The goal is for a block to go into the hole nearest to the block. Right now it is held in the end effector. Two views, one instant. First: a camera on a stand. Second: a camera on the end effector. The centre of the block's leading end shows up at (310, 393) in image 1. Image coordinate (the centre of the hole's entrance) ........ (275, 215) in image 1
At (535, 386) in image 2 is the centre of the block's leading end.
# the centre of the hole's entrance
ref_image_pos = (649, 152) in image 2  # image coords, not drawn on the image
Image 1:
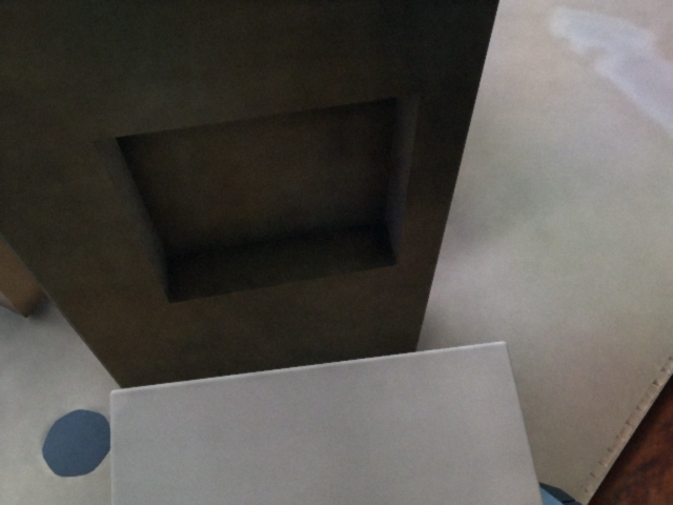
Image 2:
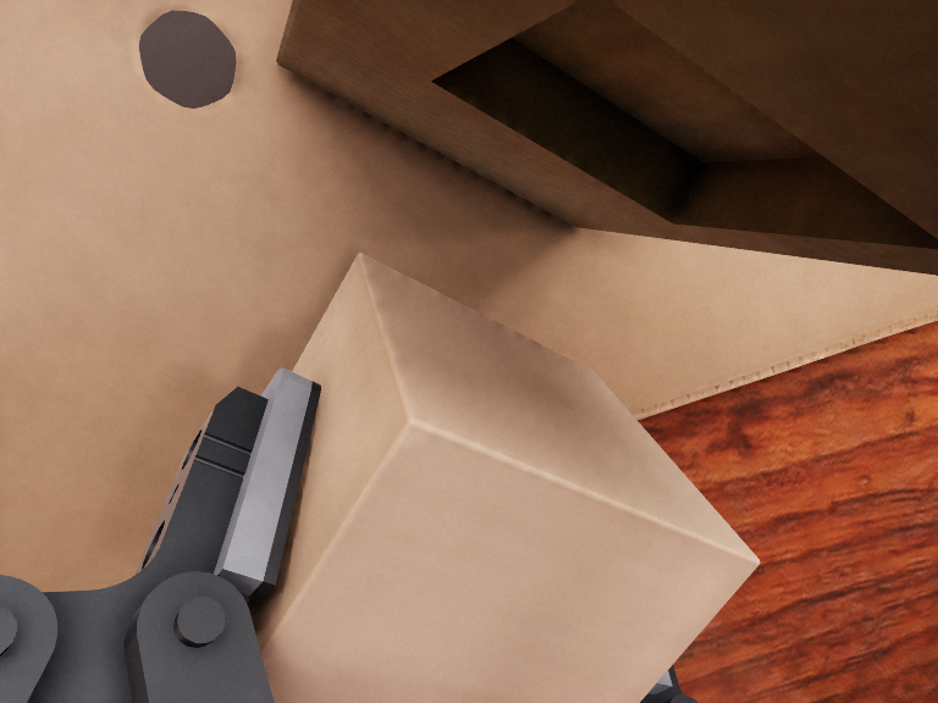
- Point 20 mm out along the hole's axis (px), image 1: (288, 294)
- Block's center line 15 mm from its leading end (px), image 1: (320, 476)
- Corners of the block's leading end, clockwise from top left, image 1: (108, 389), (507, 339), (431, 396), (180, 429)
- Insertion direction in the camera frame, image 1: [-0.19, -0.83, 0.53]
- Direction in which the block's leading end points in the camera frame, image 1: [-0.13, -0.93, 0.34]
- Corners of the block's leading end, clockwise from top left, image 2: (358, 250), (594, 371), (764, 563), (410, 418)
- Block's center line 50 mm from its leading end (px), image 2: (386, 604)
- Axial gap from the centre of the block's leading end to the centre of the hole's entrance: 40.7 mm
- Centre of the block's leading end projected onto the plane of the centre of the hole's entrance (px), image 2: (645, 155)
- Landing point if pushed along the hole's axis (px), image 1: (280, 221)
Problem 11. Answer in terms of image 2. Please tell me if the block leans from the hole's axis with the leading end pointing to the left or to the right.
Right
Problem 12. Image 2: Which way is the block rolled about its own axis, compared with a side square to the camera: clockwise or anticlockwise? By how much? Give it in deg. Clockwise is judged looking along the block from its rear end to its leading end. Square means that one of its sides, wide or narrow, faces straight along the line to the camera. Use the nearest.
Clockwise, 32 degrees
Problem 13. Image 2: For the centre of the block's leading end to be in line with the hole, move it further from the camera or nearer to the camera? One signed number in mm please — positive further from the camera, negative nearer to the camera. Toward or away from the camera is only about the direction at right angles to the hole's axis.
-2.6
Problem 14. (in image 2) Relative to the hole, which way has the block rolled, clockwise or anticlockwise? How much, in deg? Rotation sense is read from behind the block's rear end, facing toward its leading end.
Clockwise, 2 degrees
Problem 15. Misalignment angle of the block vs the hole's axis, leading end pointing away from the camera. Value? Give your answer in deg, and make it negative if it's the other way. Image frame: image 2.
-9
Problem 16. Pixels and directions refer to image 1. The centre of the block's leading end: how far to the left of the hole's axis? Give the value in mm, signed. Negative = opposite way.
-0.9
